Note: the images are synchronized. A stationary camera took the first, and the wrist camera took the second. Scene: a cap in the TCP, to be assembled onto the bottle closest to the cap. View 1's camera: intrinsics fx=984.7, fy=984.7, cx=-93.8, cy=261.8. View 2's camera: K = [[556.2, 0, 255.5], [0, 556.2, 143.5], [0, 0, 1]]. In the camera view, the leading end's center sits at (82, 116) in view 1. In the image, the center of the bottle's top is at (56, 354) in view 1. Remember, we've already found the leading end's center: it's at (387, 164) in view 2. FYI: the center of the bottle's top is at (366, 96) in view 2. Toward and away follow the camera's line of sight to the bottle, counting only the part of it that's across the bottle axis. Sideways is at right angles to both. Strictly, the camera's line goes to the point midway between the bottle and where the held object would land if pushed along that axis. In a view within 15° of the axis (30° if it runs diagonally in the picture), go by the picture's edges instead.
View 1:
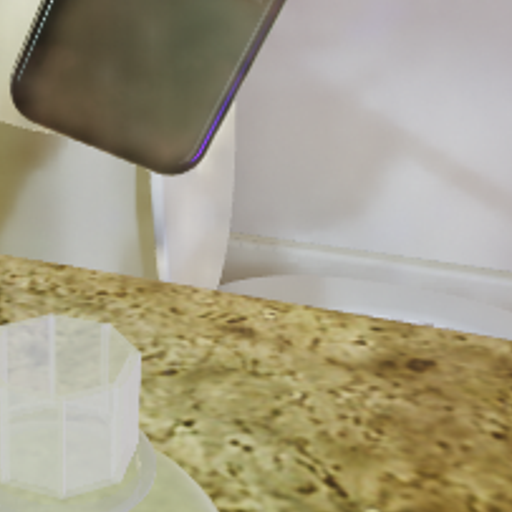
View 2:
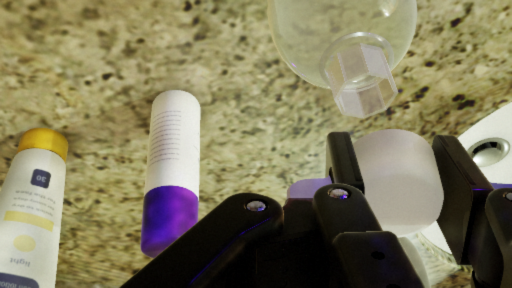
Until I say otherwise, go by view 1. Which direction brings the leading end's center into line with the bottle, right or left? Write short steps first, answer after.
Leading end at (82, 116), bottle at (56, 354)
Gap along the axis ≈ 33.8 mm
Pushed straight on, it lands at (79, 350)
Its miss has a component of 22.5 px right
Scale that way ≈ 7.35 px/mm
Offset = 22.5 / 7.35 = 3.1 mm
So: Left
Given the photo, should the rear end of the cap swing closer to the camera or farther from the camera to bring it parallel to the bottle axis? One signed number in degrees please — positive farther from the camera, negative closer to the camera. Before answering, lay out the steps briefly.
If it were straight, the cap would be seen about 71° from end-on
It's seen about 80° from end-on
Its rear end leans 80 - 71 = 9° farther from the camera, so its leading end points closer to the camera
So: -9
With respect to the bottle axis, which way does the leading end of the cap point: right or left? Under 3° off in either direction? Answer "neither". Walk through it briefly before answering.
Leading end at (82, 116)
10 mm back along its center line: (95, 34)
If it were straight, that would be at (83, 35)
The difference has a component of 12.6 px right
At about 8.56 px/mm, that's 12.6 / 8.56 = 1.5 mm
Its rear end leans asin(1.5 / 10) = 9° that way, so its leading end points left
So: Left
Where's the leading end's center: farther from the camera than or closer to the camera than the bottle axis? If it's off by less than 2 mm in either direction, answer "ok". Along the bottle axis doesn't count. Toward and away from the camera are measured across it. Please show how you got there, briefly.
View 1: leading end at (82, 116), bottle at (56, 354)
View 2: leading end at (387, 164), bottle at (366, 96)
Let g be the gap along the axis, d the offset away from view 1's camera, and s the offset to the right in view 1
s ≈ 3.1 mm
In view 1 it looks 29.1 mm out along the axis: 0.85 g + 0.53 d - 0.01 s = 29.1
In view 2 it looks 0.1 mm across the axis (right is positive): -0.93 d + 0.36 s = 0.1
Solving: g = 33.6 mm, d = 1.1 mm
So: ok
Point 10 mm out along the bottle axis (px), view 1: (56, 290)
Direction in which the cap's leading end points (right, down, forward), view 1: [-0.10, 0.94, 0.33]
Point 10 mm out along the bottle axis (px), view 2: (372, 116)
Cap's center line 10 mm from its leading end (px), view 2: (392, 186)
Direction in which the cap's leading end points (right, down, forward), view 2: [0.06, -0.64, 0.77]
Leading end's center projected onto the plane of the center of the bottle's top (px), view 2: (364, 89)
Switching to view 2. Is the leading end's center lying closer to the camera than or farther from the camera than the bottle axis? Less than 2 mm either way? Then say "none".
Closer
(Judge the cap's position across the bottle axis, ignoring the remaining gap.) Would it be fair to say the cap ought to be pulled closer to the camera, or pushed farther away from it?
pushed
